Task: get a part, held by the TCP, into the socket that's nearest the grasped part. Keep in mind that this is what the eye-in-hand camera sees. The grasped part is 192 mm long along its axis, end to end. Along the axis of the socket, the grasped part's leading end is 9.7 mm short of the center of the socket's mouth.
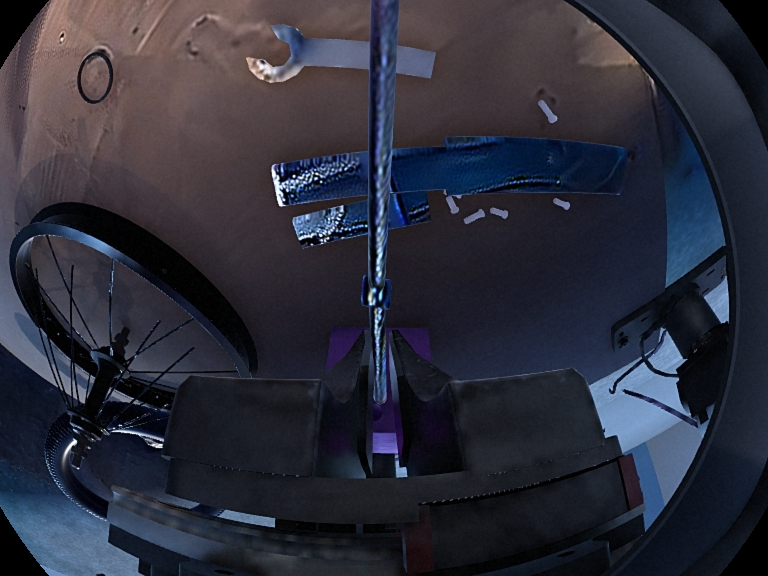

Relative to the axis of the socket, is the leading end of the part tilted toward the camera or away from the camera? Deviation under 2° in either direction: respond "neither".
neither

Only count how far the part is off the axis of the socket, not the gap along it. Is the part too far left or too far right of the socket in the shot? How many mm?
Right, 4.5 mm

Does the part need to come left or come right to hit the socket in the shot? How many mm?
Left, 4.5 mm

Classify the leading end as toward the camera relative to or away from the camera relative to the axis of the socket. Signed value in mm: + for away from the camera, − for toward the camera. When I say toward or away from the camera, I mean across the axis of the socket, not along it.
5.7

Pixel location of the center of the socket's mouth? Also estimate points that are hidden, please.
(373, 412)

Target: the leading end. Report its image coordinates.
(380, 397)

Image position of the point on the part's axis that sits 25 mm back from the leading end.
(380, 378)

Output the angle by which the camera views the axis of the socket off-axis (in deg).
22°

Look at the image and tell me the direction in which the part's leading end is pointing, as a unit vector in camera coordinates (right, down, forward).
[-0.02, 0.72, 0.69]

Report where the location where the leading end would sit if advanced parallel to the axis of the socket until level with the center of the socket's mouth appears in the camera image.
(380, 403)

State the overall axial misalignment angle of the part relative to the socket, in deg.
1°

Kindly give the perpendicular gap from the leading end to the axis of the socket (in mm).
7.2 mm
